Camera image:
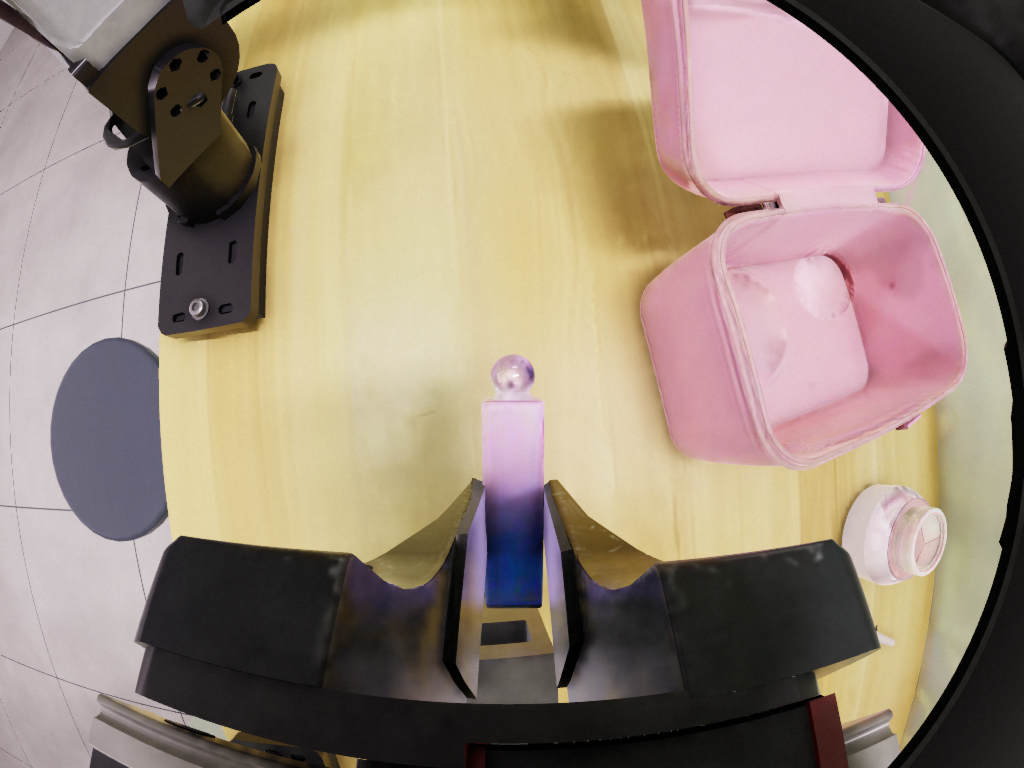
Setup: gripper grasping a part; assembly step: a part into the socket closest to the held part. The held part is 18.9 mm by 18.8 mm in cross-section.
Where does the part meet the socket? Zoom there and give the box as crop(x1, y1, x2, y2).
crop(330, 390, 660, 720)
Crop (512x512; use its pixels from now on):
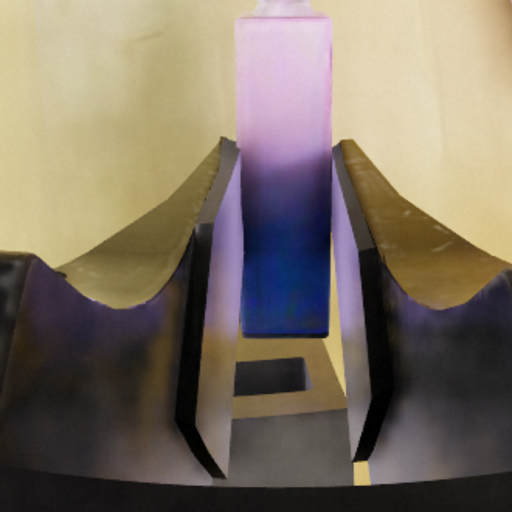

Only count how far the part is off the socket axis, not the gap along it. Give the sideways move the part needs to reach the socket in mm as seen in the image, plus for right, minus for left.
-5 mm

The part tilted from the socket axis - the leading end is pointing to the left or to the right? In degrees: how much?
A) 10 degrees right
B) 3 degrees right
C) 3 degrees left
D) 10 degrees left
C

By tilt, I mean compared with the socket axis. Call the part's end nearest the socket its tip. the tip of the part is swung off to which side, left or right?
left

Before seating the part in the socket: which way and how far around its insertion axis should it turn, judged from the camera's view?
counterclockwise 5°

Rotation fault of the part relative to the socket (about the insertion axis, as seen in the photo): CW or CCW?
CW

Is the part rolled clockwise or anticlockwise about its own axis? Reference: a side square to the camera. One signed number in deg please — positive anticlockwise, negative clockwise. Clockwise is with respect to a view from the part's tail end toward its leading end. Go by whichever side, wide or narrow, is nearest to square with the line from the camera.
0

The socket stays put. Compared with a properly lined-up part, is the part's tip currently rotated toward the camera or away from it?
The tip is rotated 8° away from the camera.
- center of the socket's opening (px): [265, 376]
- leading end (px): [285, 319]
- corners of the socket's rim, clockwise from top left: [222, 362], [303, 356], [314, 390], [223, 397]
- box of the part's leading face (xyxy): [241, 301, 329, 339]
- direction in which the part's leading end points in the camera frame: [0.01, 1.00, 0.04]
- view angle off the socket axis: 65 degrees
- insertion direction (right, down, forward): [0.06, 0.99, -0.10]
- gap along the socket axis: 1.4 cm
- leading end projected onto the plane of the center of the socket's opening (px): [288, 374]
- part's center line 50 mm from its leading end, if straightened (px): [271, 99]
